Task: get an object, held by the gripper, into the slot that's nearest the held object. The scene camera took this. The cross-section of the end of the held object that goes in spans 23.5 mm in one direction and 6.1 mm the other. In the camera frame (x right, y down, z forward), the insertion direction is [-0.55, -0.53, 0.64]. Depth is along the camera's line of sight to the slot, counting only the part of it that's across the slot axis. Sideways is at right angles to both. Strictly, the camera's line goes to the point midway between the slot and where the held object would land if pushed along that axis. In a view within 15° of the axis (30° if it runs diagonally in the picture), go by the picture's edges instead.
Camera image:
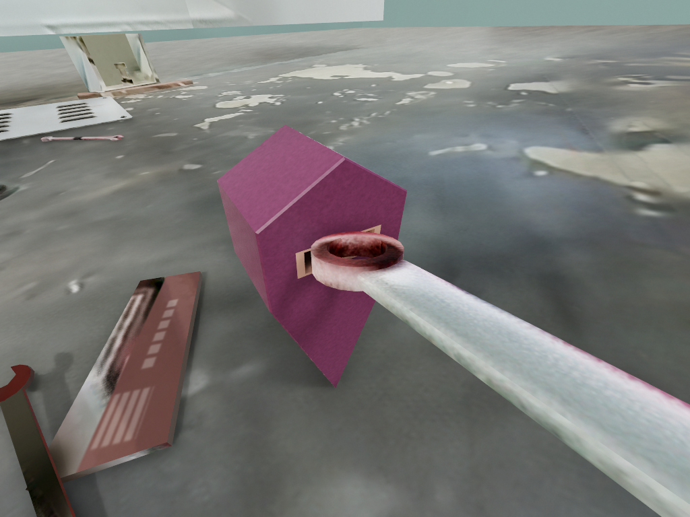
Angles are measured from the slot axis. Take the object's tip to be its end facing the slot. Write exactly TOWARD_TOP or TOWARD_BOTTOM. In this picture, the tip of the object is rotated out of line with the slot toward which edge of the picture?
TOWARD_BOTTOM
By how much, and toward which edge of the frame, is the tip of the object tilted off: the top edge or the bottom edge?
7° toward the bottom edge
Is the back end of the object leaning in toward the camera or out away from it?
toward
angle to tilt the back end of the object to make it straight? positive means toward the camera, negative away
-11°
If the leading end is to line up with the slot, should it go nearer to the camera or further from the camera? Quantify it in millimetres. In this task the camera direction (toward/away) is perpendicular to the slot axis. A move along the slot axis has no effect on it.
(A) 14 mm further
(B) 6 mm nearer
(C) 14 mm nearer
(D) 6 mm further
D
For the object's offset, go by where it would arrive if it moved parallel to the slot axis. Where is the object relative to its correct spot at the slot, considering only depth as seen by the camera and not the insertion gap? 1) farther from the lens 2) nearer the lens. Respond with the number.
2
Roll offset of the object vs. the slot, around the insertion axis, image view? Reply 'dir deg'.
cw 5
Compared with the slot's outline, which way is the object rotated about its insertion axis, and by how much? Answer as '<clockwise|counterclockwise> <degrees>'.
clockwise 5
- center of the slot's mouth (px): (341, 250)
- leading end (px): (334, 243)
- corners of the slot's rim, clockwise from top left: (304, 252), (374, 228), (372, 248), (305, 273)
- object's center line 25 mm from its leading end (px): (390, 278)
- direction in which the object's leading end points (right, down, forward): [-0.53, -0.35, 0.77]
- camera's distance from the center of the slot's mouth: 8.7 cm
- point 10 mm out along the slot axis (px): (360, 268)
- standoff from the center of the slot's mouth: 2 mm
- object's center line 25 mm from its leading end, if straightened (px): (390, 297)
